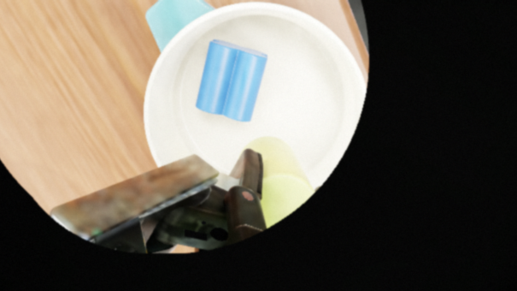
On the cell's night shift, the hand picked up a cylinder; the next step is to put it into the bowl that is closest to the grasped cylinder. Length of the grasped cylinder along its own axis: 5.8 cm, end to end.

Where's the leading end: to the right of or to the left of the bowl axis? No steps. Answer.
right

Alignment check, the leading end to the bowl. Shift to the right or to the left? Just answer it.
left

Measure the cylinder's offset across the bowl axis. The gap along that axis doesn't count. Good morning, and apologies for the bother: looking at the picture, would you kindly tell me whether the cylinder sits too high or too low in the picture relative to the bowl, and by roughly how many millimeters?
Too low, by 14 mm

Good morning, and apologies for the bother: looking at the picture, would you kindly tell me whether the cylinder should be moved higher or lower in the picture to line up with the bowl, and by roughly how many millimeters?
Higher, by 14 mm

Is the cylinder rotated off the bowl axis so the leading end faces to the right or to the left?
left

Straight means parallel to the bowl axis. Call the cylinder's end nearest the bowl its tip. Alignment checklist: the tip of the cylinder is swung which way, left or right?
left

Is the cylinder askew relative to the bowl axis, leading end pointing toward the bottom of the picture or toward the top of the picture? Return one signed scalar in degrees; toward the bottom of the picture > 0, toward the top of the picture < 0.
0.1
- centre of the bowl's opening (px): (257, 123)
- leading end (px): (267, 164)
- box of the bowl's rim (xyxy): [148, 8, 365, 221]
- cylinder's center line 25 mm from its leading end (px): (272, 181)
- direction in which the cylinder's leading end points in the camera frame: [-0.11, -0.34, 0.93]
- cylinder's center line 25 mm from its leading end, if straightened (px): (267, 181)
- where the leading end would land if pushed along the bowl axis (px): (267, 148)
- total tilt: 5.4°
